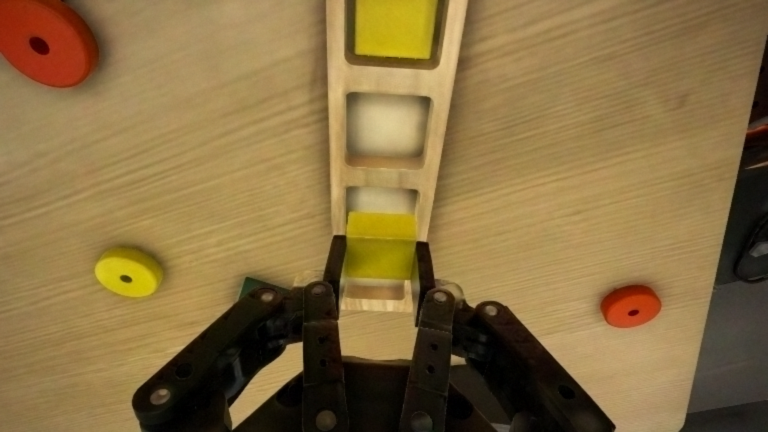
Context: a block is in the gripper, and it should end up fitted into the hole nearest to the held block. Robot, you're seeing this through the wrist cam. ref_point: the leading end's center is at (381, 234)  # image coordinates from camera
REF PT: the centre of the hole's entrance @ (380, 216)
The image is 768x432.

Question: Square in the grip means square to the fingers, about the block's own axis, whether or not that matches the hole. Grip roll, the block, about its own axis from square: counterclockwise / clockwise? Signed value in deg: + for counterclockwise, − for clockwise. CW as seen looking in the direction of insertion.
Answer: 1
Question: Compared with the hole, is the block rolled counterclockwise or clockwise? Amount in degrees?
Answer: counterclockwise, 1°
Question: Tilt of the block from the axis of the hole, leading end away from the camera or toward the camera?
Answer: toward
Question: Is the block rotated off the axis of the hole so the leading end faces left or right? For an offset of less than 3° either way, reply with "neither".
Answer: neither
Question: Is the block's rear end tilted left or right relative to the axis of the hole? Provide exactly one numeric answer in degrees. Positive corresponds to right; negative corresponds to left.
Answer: -2
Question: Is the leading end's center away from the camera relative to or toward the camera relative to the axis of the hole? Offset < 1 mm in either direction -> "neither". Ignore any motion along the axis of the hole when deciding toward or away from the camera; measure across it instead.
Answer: toward
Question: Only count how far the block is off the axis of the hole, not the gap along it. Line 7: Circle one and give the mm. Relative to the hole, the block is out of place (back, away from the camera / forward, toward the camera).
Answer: Forward, toward the camera, 5.2 mm
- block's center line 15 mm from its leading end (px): (380, 257)
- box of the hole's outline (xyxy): [344, 185, 421, 244]
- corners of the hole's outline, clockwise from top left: (344, 185), (421, 189), (413, 244), (344, 241)
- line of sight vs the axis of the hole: 40°
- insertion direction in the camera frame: [-0.01, -0.64, 0.77]
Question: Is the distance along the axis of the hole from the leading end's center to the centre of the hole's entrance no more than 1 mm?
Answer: no
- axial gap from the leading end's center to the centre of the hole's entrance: 19.5 mm
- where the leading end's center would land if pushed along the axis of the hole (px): (381, 209)
